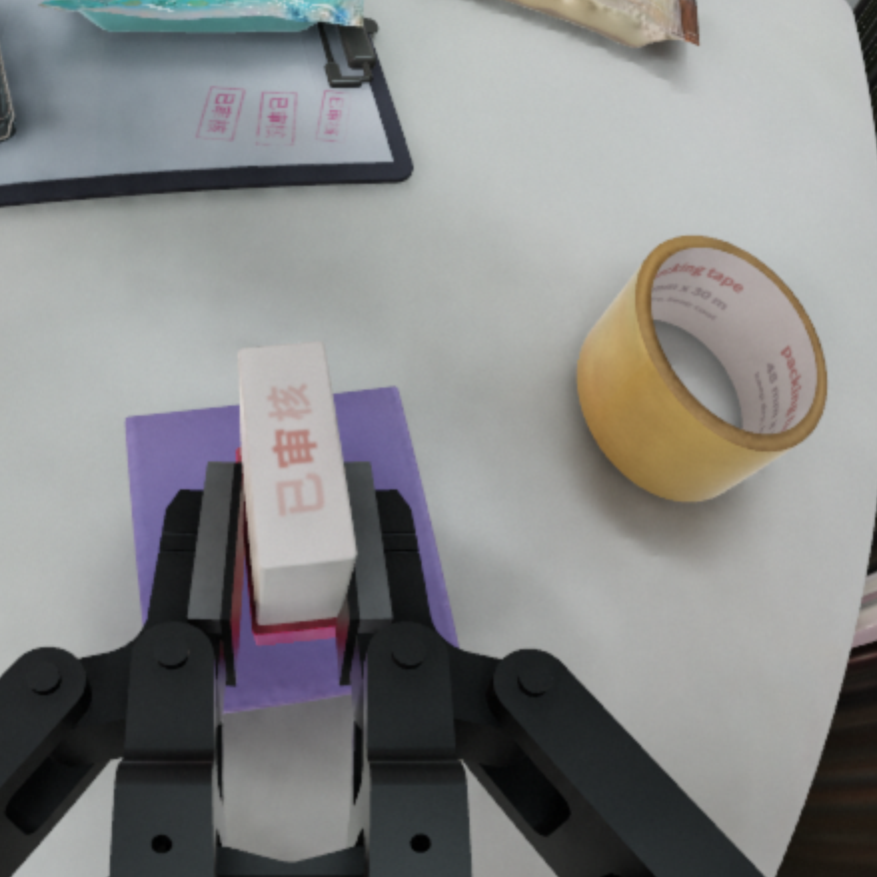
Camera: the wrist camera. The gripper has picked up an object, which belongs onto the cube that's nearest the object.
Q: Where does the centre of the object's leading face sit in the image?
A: [288, 556]
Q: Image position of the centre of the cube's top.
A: [287, 542]
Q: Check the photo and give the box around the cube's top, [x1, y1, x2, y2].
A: [123, 383, 465, 720]
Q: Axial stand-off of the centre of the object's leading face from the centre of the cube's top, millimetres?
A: Unclear from nearly end-on: about 0 to 14 mm. A side view would settle it.
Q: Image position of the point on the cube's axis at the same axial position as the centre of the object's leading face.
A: [288, 538]
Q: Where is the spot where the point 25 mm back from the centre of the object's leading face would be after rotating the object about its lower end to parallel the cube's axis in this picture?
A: [299, 525]
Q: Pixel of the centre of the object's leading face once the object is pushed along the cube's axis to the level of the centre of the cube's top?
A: [287, 559]
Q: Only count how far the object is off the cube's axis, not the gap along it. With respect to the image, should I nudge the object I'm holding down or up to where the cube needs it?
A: up
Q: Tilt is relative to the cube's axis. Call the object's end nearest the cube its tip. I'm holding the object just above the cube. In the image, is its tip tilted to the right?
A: Yes
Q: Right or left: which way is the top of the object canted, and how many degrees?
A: Left, 4 degrees
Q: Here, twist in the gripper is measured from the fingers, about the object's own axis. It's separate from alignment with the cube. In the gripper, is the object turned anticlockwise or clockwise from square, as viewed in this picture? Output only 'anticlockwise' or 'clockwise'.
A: anticlockwise
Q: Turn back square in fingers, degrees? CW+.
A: +6°
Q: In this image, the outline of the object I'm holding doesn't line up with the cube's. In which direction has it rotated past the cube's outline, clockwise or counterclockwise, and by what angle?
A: Clockwise, 3°.
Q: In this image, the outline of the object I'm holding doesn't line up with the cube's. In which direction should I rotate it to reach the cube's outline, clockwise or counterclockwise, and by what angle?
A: Counterclockwise, 3°.
